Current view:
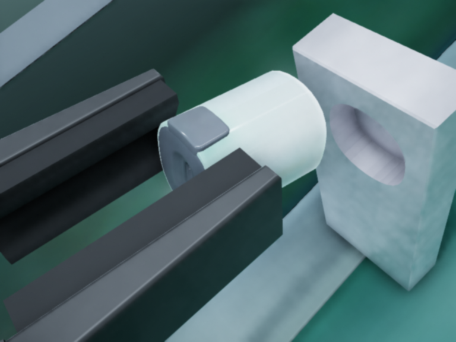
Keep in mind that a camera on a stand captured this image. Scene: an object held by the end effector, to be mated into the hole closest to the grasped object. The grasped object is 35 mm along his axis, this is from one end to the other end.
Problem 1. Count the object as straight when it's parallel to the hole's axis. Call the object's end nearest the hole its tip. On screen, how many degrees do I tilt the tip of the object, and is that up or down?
10°, up

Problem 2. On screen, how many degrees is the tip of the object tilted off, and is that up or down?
10°, down

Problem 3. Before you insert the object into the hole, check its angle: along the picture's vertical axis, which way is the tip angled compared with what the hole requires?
Down

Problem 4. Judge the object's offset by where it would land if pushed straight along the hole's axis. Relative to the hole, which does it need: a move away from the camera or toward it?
away

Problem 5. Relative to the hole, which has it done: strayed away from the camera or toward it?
toward

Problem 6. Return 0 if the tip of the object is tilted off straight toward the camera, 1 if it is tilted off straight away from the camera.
1

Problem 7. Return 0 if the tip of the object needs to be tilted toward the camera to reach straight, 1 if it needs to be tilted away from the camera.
0

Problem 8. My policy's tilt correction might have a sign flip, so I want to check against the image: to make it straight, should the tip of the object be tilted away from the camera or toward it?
The tip should be tilted toward the camera.

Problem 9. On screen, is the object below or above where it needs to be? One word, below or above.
above
